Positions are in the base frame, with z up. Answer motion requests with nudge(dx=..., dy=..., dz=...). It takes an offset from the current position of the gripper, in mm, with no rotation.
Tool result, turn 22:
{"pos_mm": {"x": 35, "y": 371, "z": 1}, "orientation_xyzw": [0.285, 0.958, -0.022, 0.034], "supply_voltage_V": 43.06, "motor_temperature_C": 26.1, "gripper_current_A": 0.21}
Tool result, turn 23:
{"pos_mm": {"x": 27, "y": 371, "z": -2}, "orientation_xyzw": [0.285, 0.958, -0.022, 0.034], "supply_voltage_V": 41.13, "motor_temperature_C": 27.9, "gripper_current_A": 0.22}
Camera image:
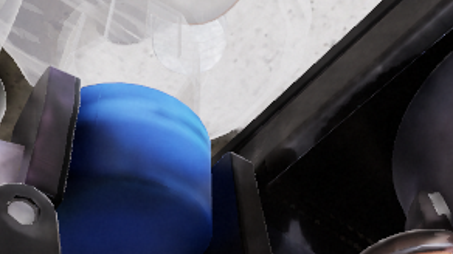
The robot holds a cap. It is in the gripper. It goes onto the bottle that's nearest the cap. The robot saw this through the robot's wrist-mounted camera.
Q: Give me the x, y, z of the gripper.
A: {"x": 27, "y": 371, "z": -2}

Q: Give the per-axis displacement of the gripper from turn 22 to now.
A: {"x": -8, "y": 0, "z": -3}

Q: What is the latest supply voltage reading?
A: 41.13 V
